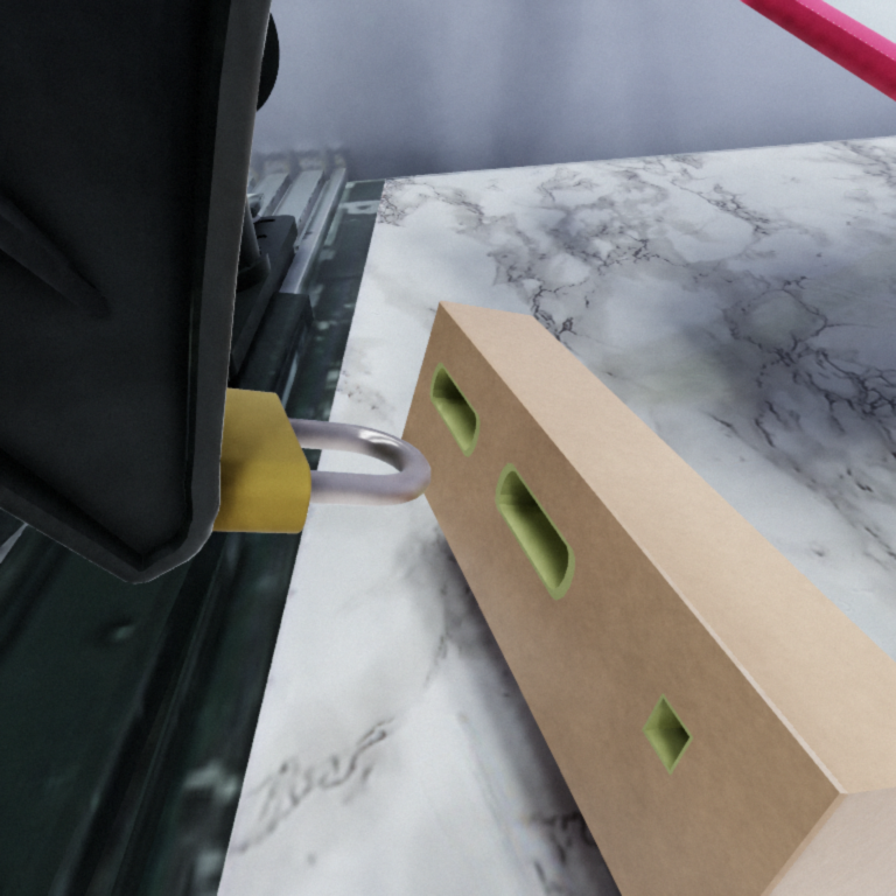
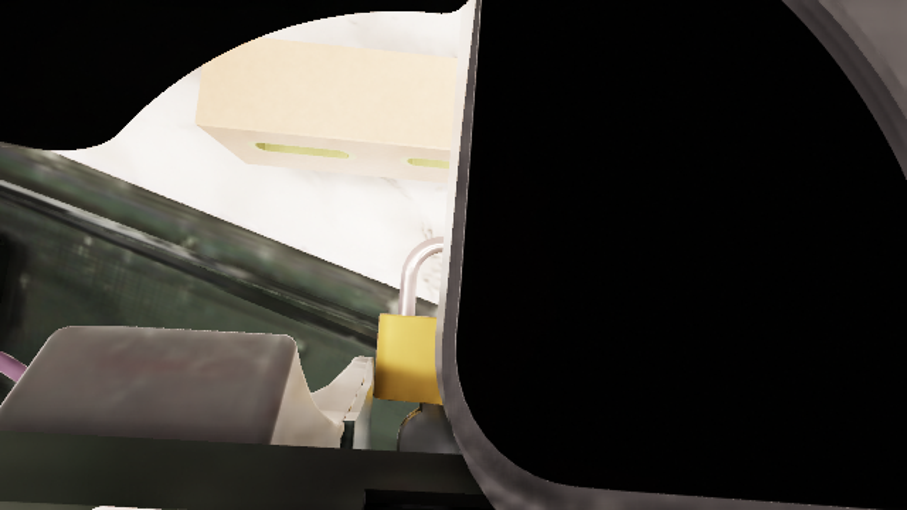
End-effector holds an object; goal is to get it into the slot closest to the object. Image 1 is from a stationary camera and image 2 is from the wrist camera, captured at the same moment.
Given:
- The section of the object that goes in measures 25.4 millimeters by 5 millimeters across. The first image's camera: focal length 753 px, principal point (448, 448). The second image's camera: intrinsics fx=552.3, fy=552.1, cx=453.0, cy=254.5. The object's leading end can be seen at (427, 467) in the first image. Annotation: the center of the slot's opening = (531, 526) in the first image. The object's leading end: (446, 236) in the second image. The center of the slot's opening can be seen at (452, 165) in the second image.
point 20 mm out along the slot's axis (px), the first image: (435, 522)
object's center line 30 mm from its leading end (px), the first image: (250, 454)
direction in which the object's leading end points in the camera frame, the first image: [0.91, 0.08, 0.42]
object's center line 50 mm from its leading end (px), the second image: (433, 406)
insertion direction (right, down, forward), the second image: [0.09, -0.99, 0.10]
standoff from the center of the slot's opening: 25 mm
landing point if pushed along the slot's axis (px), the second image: (453, 156)
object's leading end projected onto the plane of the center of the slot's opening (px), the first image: (549, 475)
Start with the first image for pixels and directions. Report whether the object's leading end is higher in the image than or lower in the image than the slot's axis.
higher
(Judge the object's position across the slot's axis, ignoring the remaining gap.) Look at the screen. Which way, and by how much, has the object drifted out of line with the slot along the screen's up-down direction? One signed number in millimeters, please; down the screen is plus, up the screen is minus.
-10 mm
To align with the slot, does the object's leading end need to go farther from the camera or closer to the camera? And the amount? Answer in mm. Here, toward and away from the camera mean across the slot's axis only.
farther, 6 mm
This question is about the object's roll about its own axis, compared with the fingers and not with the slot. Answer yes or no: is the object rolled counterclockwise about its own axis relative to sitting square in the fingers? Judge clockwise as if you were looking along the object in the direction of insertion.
yes
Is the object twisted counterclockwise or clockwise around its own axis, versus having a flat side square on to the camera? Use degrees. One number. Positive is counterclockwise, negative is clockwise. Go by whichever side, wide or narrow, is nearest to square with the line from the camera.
-24
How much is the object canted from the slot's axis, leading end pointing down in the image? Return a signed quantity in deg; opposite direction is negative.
0
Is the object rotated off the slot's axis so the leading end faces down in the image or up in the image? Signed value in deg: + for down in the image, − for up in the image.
0
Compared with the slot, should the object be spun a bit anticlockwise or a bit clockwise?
clockwise
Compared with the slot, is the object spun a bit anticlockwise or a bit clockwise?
anticlockwise
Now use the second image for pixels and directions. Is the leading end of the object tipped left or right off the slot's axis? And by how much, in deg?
left, 1°
